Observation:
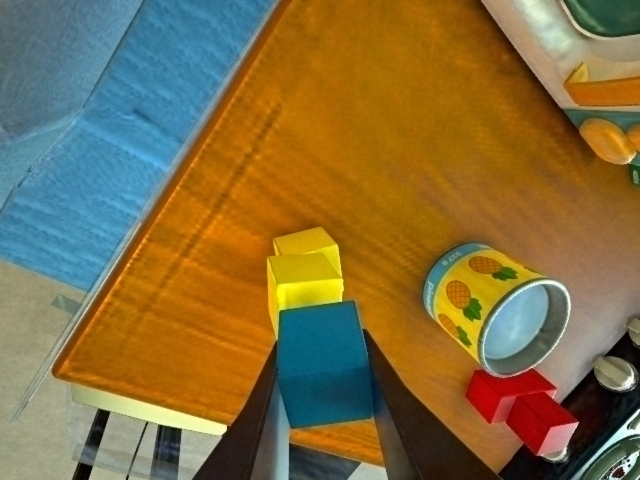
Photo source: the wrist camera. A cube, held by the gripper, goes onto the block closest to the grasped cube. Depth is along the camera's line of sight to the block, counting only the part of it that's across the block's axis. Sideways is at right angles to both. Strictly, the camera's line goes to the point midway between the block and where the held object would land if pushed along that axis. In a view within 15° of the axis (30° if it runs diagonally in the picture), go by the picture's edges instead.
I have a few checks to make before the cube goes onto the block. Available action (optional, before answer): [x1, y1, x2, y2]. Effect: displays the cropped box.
[160, 210, 370, 420]
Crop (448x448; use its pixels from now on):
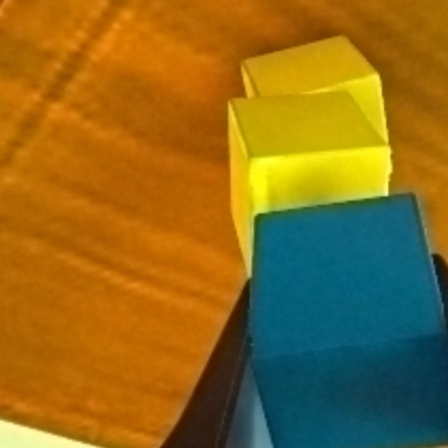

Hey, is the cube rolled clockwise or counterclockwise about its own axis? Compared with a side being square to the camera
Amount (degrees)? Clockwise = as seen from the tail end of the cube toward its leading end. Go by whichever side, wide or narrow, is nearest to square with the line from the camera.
3.0 deg counterclockwise

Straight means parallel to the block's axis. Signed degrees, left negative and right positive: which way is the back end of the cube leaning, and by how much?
-15.2°

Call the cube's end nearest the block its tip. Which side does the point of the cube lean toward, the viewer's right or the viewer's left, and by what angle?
The viewer's right, 15.2°

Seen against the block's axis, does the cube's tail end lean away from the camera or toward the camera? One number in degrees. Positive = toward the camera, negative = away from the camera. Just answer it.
-5.2

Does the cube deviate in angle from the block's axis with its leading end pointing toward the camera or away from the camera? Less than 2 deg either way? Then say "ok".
toward

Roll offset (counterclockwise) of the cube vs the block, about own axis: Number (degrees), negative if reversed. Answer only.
+10.3

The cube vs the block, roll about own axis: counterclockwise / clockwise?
counterclockwise
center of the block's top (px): (321, 219)
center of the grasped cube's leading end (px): (344, 259)
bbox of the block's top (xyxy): [248, 143, 393, 294]
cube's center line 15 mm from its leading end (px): (351, 327)
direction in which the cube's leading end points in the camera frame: [-0.07, -0.53, 0.84]
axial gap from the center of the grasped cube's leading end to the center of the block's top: 14 mm
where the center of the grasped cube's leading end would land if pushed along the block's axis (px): (324, 218)
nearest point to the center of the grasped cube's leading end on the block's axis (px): (341, 260)
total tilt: 16.0 deg
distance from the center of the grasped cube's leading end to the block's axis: 1 mm
